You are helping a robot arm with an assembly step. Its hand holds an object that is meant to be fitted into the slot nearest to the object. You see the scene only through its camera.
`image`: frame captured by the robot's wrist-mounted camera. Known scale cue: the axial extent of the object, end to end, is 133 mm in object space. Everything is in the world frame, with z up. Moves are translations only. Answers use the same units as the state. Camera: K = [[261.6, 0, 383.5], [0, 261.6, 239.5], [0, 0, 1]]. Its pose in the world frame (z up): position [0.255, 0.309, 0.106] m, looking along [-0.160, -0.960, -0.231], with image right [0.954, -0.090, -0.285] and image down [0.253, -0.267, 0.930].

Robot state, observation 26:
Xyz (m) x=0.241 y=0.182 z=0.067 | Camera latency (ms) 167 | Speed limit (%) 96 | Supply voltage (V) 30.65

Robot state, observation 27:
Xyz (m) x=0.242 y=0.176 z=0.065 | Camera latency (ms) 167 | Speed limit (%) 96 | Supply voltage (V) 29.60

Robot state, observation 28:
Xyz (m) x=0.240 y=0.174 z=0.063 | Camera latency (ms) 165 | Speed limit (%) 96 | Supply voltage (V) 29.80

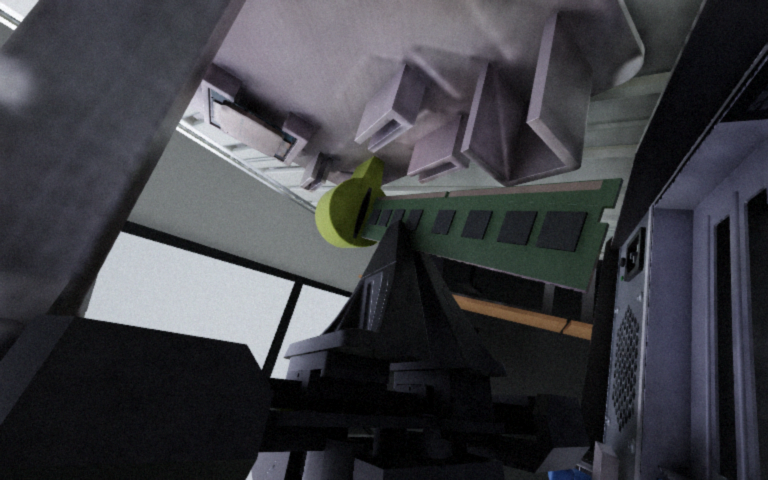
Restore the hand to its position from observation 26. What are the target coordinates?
x=0.241 y=0.182 z=0.067
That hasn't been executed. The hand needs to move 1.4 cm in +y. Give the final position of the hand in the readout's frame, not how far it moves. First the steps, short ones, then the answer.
Now at x=0.240 y=0.174 z=0.063
Move by x=0.000 y=0.014 z=0.000
x: 0.240 + 0.000 = 0.240
y: 0.174 + 0.014 = 0.188
z: 0.063 + 0.000 = 0.063
Final answer: x=0.240 y=0.188 z=0.063
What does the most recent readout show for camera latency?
165 ms
